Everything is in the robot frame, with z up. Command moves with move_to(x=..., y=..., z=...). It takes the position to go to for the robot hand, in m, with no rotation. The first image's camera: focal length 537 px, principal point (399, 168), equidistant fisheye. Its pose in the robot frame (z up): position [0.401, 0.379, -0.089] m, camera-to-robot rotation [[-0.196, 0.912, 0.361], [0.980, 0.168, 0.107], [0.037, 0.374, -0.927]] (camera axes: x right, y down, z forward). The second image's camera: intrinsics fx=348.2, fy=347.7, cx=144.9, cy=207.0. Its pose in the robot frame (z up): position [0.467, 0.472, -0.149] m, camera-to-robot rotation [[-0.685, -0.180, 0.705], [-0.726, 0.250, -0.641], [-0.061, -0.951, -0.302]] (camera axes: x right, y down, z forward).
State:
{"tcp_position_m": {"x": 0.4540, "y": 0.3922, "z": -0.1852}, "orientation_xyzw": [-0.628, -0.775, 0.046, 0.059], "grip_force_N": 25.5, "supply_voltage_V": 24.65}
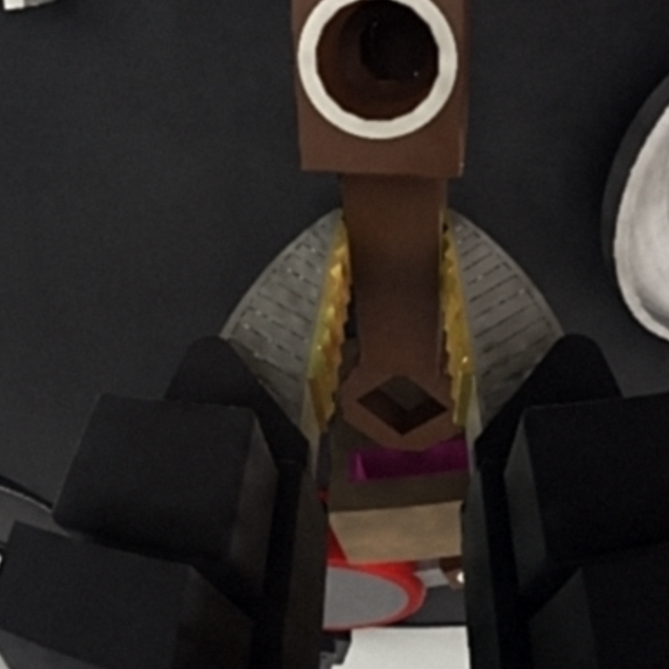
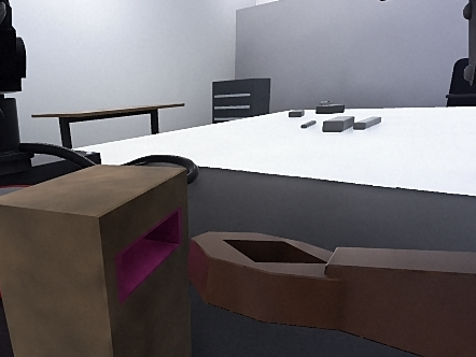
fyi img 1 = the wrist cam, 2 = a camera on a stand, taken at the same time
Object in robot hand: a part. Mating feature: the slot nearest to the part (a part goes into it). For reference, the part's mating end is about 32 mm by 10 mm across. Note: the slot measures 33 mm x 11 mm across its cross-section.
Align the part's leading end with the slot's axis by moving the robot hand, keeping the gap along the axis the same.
move_to(x=0.4538, y=0.3929, z=-0.1854)
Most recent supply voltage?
24.65 V
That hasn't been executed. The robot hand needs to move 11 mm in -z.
move_to(x=0.4540, y=0.3922, z=-0.1962)
